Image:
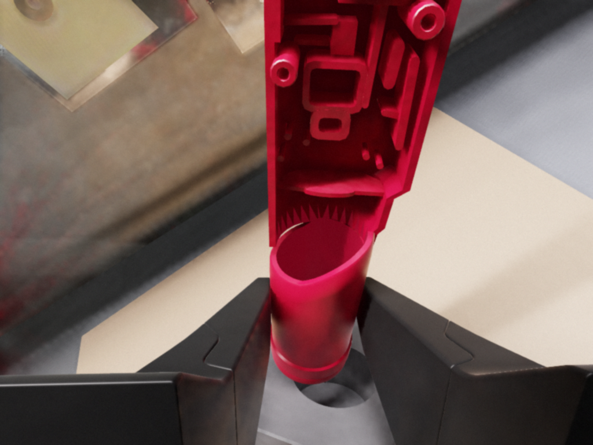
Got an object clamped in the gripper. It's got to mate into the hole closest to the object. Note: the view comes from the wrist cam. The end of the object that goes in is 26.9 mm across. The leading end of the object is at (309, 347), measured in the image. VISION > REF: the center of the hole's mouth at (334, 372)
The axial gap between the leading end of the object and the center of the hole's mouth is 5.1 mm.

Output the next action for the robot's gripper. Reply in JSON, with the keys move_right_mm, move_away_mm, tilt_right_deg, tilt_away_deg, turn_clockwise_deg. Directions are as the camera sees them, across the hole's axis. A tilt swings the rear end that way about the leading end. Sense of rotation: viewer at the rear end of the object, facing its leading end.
{"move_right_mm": 9.0, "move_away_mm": -4.6, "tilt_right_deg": -2, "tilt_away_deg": 19, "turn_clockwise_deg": 0}
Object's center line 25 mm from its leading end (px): (314, 303)
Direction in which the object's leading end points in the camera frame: [-0.03, 0.76, 0.65]
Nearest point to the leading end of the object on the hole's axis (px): (335, 360)
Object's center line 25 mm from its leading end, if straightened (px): (312, 284)
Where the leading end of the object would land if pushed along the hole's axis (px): (308, 359)
